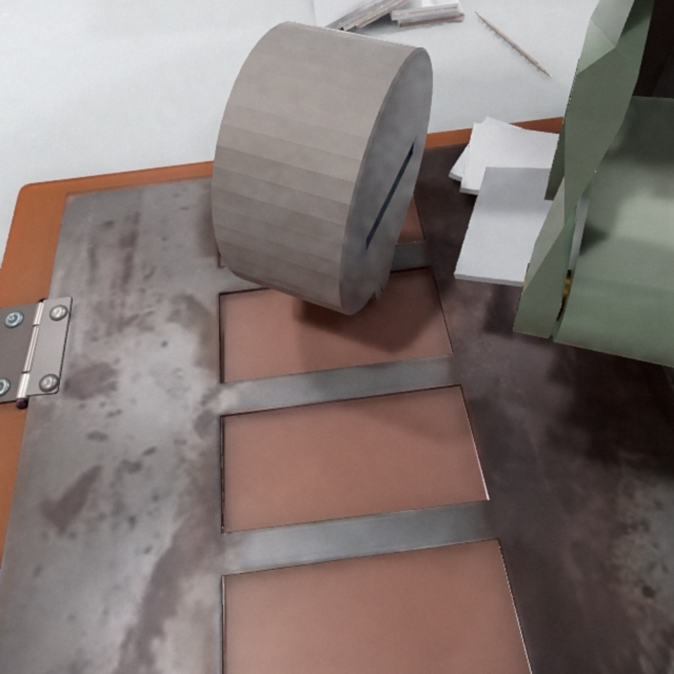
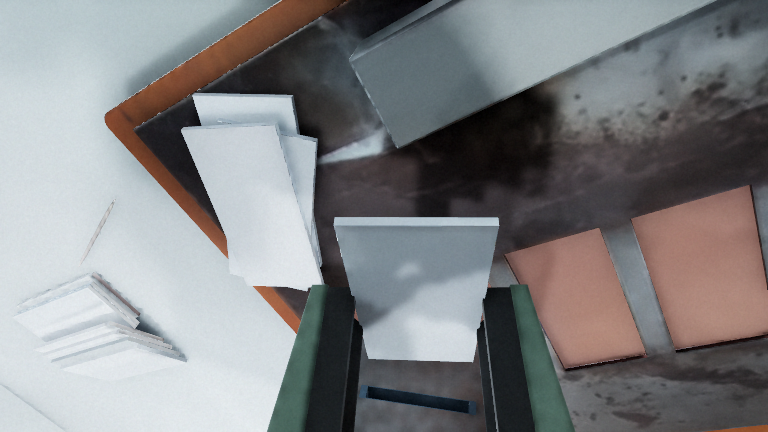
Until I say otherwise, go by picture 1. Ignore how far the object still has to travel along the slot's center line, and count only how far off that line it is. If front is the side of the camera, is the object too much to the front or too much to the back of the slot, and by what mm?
Too much to the back, 1.3 mm.
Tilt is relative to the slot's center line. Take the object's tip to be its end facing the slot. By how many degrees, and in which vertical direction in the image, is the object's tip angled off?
11° down
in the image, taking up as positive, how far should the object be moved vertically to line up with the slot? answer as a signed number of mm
+1.1 mm
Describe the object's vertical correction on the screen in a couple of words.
Move it up
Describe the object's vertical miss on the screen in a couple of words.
Too far down
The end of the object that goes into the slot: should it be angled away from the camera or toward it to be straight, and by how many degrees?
Toward the camera, 10°
